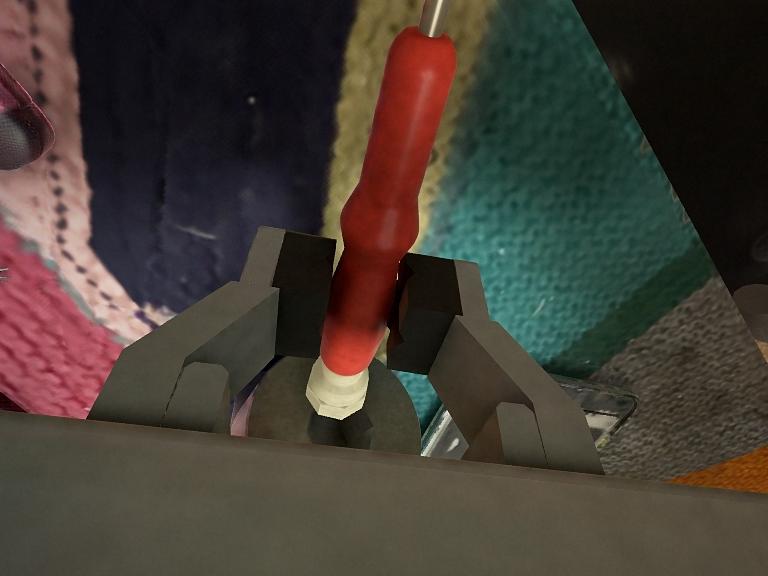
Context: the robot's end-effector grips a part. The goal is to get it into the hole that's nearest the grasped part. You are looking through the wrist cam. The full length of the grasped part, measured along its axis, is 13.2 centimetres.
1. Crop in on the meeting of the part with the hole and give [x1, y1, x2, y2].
[250, 240, 550, 540]
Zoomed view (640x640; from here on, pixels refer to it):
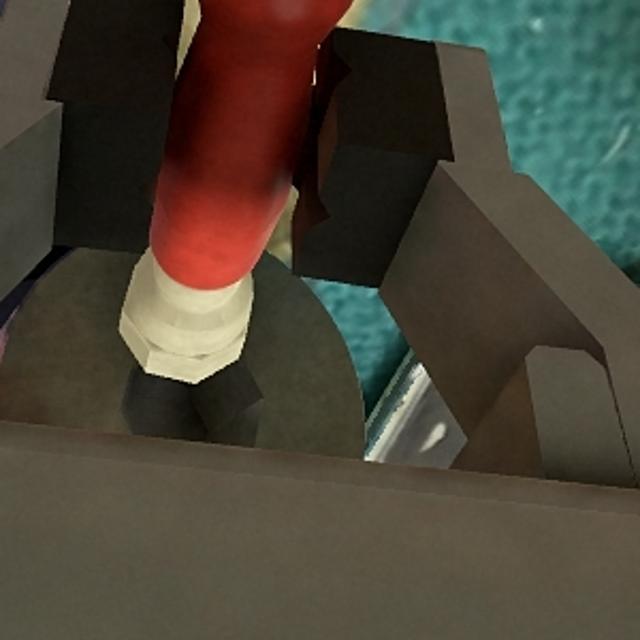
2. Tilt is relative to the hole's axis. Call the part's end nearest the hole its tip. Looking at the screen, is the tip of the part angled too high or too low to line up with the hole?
Too low
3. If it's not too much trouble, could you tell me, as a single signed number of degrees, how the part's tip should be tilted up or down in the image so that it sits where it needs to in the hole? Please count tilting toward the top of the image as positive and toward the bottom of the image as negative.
+9°
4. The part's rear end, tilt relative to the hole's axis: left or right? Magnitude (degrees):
Left, 14°
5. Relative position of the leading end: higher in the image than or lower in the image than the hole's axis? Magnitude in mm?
Higher, 8.2 mm
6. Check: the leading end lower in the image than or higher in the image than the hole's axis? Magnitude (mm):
Higher, 8.2 mm
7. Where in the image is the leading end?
[183, 325]
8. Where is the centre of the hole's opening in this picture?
[194, 403]
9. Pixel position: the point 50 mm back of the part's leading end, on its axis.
[254, 50]
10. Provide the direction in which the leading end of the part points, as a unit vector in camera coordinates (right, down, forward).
[-0.20, 0.64, 0.74]
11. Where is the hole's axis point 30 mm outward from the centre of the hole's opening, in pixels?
[303, 328]
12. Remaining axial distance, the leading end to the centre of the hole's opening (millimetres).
3.9 mm
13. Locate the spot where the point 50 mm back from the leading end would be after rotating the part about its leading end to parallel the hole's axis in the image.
[392, 144]
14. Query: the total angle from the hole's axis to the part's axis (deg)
16°
